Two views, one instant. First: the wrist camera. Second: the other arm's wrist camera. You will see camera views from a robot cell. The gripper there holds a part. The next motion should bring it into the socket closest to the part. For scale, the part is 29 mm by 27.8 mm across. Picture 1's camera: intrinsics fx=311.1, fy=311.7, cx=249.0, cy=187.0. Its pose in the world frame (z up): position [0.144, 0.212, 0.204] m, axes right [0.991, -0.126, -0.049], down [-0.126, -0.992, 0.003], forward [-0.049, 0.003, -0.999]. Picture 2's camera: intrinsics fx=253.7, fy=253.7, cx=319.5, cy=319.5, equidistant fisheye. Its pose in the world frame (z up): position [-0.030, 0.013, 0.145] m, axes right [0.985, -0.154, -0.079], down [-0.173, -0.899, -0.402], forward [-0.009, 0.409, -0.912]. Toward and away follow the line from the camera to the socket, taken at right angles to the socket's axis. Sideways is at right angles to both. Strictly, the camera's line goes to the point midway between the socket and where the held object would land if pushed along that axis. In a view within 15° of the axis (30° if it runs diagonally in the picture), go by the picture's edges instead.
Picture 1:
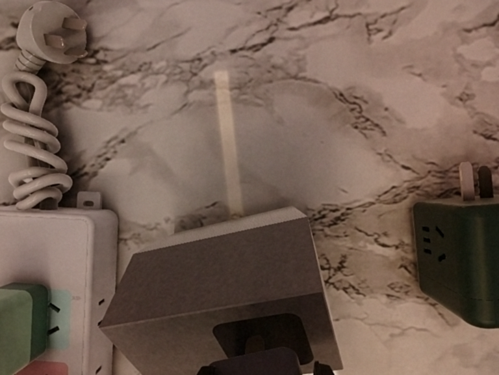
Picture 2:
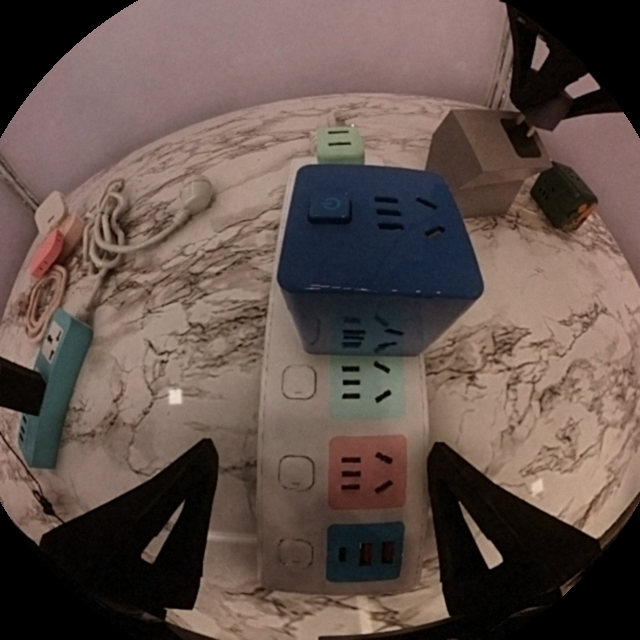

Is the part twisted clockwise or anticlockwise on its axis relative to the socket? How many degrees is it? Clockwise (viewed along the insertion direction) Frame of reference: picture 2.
Clockwise, 1°
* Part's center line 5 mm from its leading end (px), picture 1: (259, 363)
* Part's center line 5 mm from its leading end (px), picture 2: (525, 125)
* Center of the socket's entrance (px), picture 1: (264, 345)
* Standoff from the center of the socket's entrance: 4.9 mm
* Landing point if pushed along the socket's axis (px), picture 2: (518, 132)
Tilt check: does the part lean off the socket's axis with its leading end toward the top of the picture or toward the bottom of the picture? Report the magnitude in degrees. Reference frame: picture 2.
Down, 14°
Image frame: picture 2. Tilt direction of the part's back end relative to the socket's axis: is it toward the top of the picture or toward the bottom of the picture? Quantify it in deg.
Up, 14°
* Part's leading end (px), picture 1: (259, 351)
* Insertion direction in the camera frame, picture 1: [0.02, -0.54, 0.84]
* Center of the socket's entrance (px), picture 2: (521, 137)
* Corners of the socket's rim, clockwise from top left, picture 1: (208, 325), (298, 311), (316, 363), (237, 373)
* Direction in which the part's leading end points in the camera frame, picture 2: [0.04, 0.16, 0.99]
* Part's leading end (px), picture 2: (522, 129)
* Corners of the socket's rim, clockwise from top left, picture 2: (497, 118), (524, 119), (543, 157), (518, 158)
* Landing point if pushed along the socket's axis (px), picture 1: (259, 338)
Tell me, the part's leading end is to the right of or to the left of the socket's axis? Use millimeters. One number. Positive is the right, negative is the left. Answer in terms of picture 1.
-1.9
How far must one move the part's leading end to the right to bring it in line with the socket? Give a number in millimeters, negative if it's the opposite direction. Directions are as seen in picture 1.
1.9
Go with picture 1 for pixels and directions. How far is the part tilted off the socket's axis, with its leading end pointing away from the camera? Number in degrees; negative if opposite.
18
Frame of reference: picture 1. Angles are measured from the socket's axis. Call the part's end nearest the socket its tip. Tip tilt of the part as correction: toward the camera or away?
As correction, the tip should be tilted 18° toward the camera.
